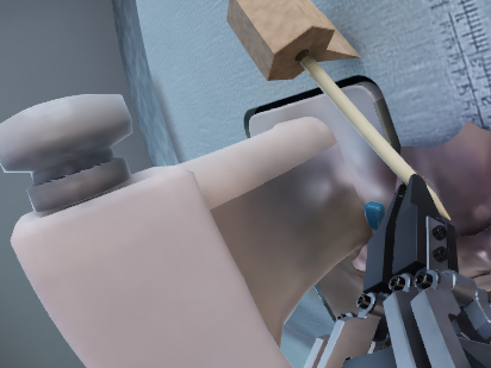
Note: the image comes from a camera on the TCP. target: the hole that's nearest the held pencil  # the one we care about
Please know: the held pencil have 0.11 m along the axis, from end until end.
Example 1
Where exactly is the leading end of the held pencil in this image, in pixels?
(305, 59)
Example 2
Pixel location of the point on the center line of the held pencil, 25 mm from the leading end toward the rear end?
(335, 94)
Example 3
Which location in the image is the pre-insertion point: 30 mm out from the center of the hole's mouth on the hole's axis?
(337, 99)
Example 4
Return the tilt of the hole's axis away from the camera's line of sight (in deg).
66
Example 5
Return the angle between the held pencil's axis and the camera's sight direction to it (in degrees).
67
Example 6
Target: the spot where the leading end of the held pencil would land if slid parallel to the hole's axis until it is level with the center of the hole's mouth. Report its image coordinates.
(305, 59)
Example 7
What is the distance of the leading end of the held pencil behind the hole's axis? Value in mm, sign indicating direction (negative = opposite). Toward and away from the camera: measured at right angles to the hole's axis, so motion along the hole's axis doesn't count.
+6.8
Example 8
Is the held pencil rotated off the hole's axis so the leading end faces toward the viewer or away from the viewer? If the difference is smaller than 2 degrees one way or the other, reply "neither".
neither
